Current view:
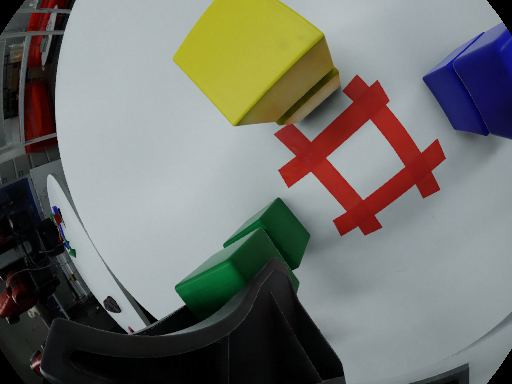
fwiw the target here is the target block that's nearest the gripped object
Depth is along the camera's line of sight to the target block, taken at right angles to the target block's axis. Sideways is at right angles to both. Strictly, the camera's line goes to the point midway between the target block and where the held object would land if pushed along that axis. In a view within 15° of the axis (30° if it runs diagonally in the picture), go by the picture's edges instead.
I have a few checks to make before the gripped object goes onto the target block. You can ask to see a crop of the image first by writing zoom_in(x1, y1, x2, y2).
zoom_in(200, 190, 350, 340)
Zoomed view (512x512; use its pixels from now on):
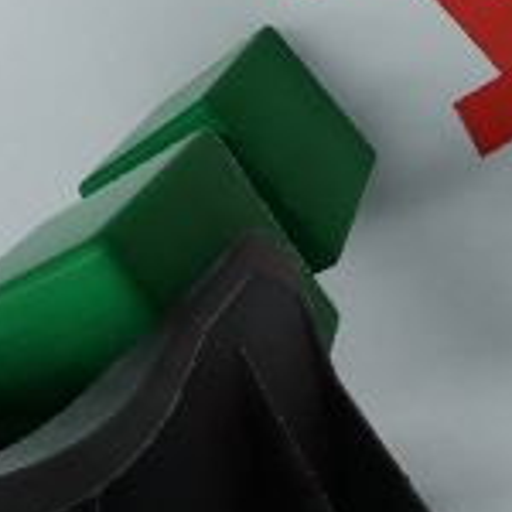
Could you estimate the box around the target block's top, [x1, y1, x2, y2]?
[72, 104, 339, 327]
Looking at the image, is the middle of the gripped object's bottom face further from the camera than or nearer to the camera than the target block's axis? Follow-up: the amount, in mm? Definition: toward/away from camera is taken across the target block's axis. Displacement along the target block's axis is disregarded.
Nearer, 6 mm
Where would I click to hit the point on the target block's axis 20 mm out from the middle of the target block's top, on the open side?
(159, 282)
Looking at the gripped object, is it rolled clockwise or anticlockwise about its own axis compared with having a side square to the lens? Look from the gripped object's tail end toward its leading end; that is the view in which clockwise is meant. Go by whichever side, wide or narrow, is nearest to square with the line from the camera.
Clockwise
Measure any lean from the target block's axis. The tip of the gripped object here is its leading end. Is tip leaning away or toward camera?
away
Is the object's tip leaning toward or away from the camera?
It's leaning away from the camera.
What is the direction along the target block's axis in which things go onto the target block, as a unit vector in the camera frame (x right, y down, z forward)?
[0.41, -0.34, 0.85]
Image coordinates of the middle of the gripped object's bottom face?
(186, 269)
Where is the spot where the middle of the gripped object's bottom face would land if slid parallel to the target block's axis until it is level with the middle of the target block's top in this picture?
(217, 223)
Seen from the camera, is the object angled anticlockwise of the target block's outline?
No
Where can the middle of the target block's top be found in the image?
(197, 230)
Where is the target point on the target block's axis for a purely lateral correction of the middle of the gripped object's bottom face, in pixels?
(165, 275)
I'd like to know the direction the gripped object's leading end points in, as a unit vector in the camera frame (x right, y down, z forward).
[0.34, -0.17, 0.93]
